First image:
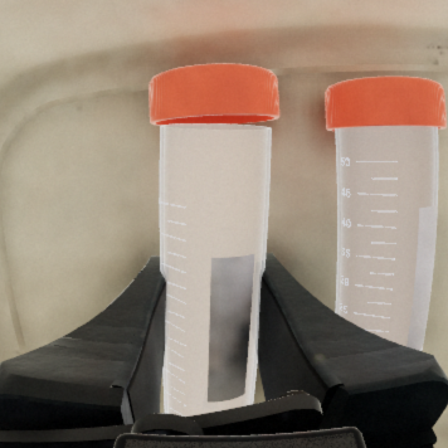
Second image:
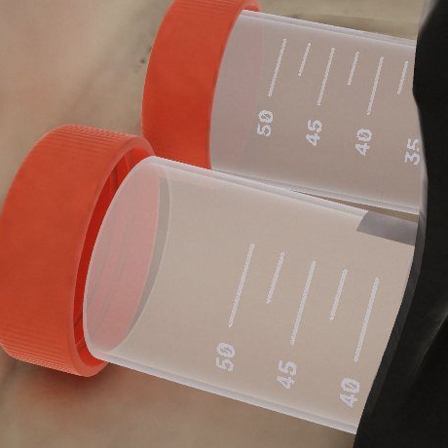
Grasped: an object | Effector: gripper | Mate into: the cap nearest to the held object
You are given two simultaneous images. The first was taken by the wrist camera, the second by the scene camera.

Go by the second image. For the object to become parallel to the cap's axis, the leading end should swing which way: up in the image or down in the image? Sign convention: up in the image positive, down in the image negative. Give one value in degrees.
-3
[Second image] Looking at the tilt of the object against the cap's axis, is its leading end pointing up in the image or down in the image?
Up
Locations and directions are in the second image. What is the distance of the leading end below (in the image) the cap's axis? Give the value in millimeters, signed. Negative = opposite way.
-0.2
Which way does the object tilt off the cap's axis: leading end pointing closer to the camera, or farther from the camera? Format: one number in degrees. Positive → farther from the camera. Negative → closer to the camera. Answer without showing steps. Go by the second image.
3
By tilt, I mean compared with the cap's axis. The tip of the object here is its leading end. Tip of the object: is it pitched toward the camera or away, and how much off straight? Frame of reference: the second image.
Away, 3°
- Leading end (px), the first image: [215, 127]
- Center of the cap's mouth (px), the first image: [214, 120]
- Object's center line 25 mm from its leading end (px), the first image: [213, 219]
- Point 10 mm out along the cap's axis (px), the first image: [216, 157]
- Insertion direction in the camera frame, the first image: [-0.05, -0.99, -0.10]
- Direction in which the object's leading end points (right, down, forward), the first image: [0.02, -0.99, -0.12]
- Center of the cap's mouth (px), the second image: [118, 256]
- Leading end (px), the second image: [130, 257]
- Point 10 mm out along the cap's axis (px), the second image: [185, 271]
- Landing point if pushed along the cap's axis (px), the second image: [119, 254]
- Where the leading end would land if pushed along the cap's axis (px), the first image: [215, 120]
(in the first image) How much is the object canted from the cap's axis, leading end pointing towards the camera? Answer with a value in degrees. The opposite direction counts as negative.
1
